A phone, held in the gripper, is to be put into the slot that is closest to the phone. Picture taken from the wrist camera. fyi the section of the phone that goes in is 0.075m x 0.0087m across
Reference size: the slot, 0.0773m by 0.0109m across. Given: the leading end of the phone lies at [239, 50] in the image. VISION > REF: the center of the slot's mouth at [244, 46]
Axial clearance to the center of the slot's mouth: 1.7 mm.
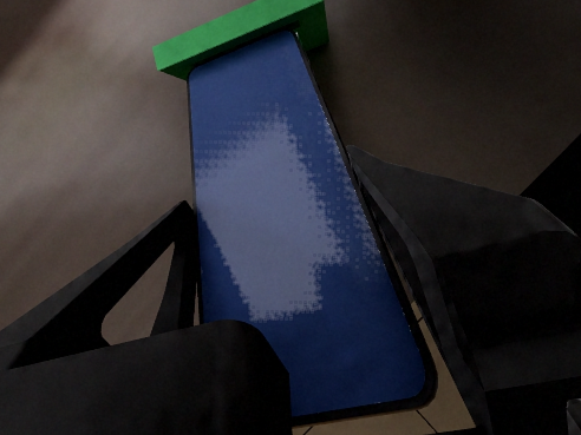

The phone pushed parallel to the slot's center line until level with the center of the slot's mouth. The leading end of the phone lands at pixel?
[239, 48]
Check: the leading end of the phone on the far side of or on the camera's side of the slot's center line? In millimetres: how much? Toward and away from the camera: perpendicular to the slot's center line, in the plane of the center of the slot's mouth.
far side, 0.2 mm
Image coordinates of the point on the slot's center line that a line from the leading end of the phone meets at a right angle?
[245, 48]
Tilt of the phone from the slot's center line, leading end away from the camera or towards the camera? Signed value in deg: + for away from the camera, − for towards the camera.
24.3
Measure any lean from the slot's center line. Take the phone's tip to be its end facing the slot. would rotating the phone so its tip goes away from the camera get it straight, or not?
no
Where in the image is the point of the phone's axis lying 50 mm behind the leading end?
[253, 114]
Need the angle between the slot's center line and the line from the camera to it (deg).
67.2°
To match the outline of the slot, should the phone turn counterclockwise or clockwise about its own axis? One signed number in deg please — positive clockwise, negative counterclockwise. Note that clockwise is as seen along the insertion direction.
-1.4
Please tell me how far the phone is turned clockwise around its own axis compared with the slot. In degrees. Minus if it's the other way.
1.4
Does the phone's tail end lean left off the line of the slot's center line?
yes
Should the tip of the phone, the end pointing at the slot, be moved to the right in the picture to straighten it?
No
